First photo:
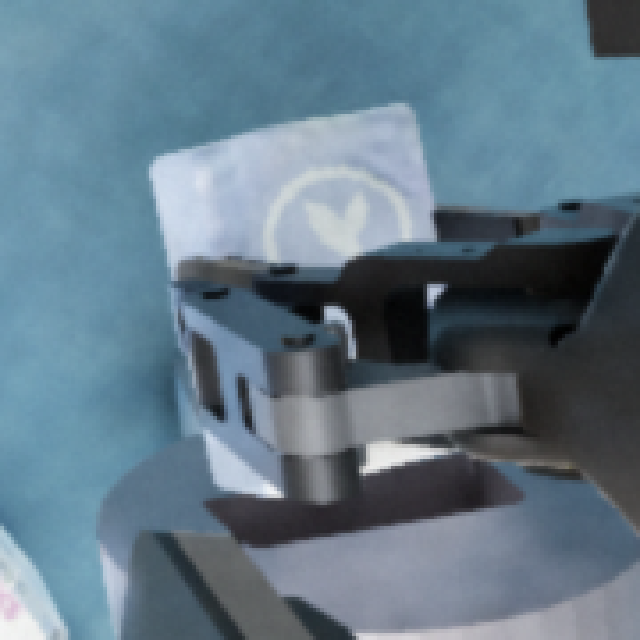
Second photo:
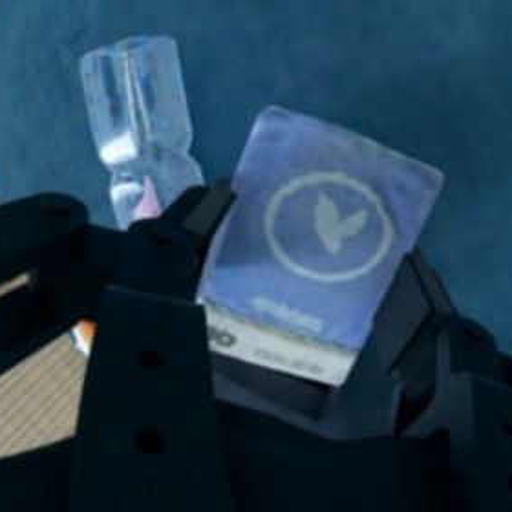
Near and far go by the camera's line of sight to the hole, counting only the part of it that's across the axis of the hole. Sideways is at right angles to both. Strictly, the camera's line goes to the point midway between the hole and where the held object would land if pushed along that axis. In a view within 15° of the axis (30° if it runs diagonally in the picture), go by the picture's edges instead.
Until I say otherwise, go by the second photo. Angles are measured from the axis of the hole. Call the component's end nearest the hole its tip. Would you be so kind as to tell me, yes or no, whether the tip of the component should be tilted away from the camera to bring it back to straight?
Yes

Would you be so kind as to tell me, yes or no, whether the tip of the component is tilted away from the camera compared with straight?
No

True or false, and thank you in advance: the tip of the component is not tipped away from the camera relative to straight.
True

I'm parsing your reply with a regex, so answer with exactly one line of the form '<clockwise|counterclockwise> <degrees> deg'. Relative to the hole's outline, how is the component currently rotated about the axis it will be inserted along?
counterclockwise 14 deg
